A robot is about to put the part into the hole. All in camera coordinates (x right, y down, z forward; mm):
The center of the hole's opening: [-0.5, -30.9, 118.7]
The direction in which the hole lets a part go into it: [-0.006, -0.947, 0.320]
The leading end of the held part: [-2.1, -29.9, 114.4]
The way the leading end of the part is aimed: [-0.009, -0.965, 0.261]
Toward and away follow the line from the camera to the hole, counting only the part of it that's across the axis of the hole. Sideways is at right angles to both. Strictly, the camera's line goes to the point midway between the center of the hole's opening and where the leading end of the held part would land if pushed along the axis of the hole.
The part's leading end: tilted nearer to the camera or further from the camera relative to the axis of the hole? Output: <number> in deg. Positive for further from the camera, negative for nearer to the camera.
-4
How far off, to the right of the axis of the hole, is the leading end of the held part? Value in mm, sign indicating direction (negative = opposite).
-1.7
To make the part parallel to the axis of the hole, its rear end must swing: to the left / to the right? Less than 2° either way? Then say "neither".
neither
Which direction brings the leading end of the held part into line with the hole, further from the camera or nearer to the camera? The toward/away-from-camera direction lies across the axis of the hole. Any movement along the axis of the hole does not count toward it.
Further
